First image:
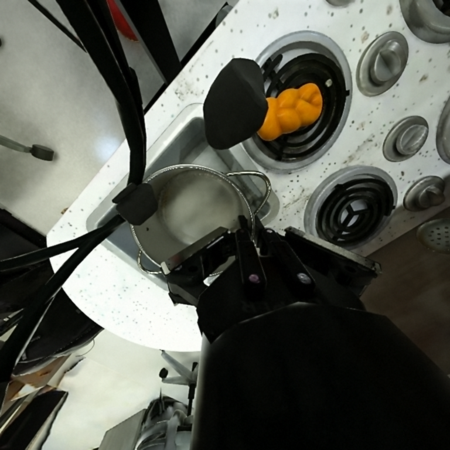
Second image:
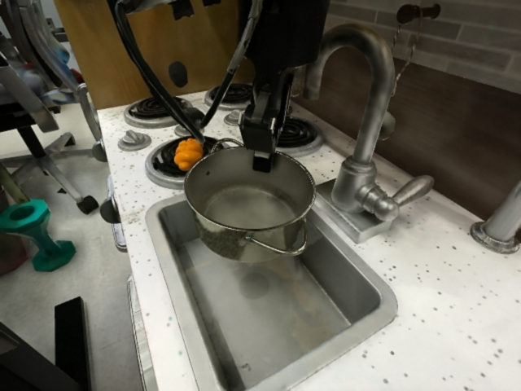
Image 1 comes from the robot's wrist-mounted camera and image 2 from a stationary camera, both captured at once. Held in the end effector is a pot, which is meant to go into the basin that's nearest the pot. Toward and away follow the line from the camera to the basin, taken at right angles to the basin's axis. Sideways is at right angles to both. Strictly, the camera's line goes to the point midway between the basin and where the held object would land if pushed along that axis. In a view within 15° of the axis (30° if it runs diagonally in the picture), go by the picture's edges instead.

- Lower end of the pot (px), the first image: [201, 211]
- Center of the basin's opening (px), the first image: [183, 219]
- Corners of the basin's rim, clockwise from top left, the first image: [199, 111], [274, 209], [172, 289], [91, 229]
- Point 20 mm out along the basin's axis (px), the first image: [179, 223]
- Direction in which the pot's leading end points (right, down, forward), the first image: [-0.01, -0.42, 0.91]
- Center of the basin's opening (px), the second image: [253, 248]
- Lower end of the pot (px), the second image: [248, 222]
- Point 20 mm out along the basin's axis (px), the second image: [253, 235]
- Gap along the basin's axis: 7.0 mm
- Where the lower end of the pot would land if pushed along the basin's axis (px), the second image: [248, 227]
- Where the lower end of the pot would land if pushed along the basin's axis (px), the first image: [202, 210]

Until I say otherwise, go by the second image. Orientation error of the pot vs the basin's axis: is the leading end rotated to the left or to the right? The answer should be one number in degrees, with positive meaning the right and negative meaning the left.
-4

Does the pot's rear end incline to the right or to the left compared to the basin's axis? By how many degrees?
Right, 4°

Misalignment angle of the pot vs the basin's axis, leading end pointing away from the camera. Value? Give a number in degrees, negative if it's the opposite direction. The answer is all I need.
+3

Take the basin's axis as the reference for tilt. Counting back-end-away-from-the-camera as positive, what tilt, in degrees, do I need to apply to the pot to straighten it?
3 degrees

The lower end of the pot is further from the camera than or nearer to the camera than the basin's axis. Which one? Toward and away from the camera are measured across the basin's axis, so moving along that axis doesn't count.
Further

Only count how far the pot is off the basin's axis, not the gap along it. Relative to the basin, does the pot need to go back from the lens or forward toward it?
Forward toward the lens, 31.5 mm.

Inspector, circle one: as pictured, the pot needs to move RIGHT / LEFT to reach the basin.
Right
